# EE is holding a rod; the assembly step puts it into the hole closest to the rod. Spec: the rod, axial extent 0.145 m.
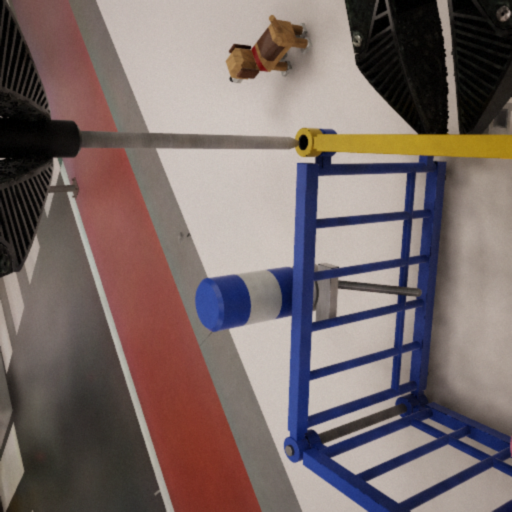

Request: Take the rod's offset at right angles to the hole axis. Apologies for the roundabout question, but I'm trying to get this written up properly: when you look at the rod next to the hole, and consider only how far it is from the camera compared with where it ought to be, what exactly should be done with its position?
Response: Move it farther from the camera

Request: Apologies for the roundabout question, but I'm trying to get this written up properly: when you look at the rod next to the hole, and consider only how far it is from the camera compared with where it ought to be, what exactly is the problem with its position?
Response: It's too close to the camera

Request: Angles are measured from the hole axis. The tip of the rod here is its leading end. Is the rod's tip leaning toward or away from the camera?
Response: It's leaning away from the camera.

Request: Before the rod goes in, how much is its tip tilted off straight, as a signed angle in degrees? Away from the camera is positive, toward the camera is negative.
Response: +5.8°

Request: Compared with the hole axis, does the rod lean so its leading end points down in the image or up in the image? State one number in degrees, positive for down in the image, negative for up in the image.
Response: 0.4

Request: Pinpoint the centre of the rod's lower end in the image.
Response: (296, 143)

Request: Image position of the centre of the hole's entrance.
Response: (303, 142)

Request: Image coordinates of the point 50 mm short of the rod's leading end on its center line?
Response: (212, 141)

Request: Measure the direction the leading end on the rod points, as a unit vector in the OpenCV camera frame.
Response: [0.76, -0.11, 0.64]

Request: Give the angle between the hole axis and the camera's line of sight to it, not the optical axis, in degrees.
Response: 50.5 degrees

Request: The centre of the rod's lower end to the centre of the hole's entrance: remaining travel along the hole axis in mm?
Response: 6 mm

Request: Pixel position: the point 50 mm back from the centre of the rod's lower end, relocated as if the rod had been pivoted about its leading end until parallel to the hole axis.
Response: (205, 142)

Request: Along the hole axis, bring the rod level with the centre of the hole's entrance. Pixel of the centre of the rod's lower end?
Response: (306, 143)

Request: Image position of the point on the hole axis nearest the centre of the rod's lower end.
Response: (293, 142)
